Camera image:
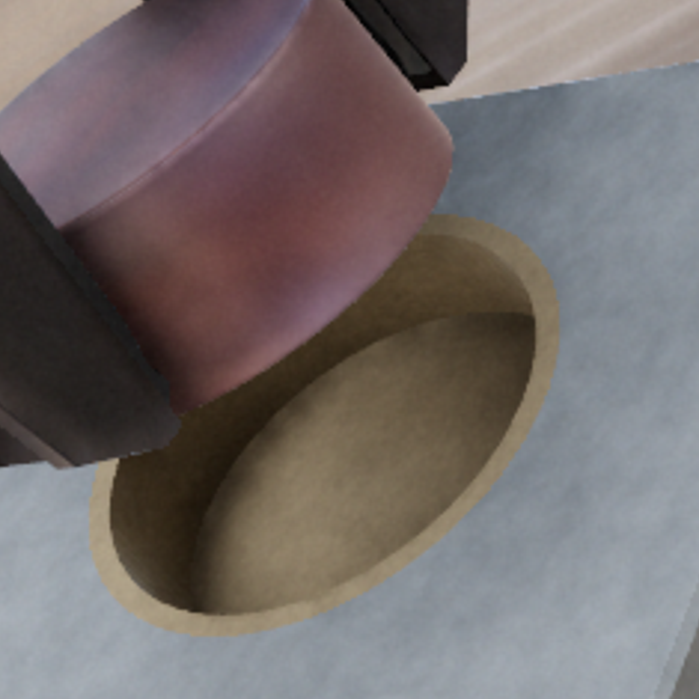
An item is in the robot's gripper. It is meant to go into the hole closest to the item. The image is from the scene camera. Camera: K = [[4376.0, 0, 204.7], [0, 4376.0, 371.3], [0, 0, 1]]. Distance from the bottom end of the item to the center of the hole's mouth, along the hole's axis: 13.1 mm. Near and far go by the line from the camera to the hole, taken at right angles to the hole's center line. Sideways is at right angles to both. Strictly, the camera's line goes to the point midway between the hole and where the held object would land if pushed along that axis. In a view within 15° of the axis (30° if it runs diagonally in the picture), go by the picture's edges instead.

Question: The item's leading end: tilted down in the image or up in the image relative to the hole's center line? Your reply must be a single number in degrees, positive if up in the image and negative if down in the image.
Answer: -6
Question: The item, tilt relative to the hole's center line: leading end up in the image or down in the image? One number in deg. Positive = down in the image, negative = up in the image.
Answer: 6
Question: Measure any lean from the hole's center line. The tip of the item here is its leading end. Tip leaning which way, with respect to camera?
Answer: Toward the camera.
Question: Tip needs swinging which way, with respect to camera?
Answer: Away from the camera.
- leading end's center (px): x=251, y=276
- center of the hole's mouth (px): x=315, y=420
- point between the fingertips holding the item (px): x=227, y=268
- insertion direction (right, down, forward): [0.61, 0.58, 0.54]
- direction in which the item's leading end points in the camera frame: [0.61, 0.71, 0.34]
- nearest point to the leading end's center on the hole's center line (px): x=211, y=321
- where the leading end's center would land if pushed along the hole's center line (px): x=354, y=376
